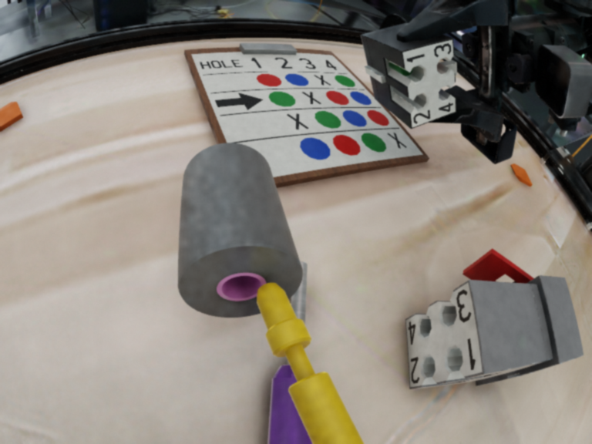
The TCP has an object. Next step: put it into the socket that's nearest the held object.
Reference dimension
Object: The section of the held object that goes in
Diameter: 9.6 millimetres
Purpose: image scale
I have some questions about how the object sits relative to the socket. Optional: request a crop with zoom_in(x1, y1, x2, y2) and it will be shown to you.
zoom_in(170, 240, 360, 430)
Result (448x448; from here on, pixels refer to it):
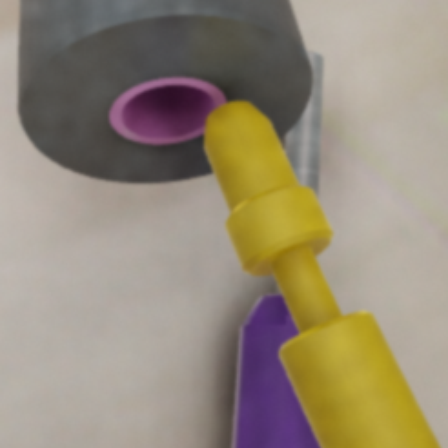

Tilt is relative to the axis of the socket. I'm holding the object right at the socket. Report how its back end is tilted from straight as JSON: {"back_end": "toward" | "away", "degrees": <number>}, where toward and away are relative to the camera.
{"back_end": "away", "degrees": 4.2}

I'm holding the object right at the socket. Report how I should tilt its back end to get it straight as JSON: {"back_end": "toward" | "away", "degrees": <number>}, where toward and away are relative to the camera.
{"back_end": "toward", "degrees": 4.2}

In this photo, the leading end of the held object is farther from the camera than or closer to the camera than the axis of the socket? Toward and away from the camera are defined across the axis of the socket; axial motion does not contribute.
closer

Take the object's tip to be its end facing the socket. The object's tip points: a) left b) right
a

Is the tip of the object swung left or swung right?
It's swung left.
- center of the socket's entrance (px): [168, 113]
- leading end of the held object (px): [228, 113]
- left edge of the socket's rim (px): [121, 120]
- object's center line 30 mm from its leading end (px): [343, 372]
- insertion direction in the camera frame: [-0.24, -0.69, 0.69]
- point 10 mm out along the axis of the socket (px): [181, 191]
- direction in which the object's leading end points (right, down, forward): [-0.39, -0.70, 0.60]
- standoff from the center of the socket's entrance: 2.7 mm
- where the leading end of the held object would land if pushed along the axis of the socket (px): [223, 93]
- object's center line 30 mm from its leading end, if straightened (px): [294, 384]
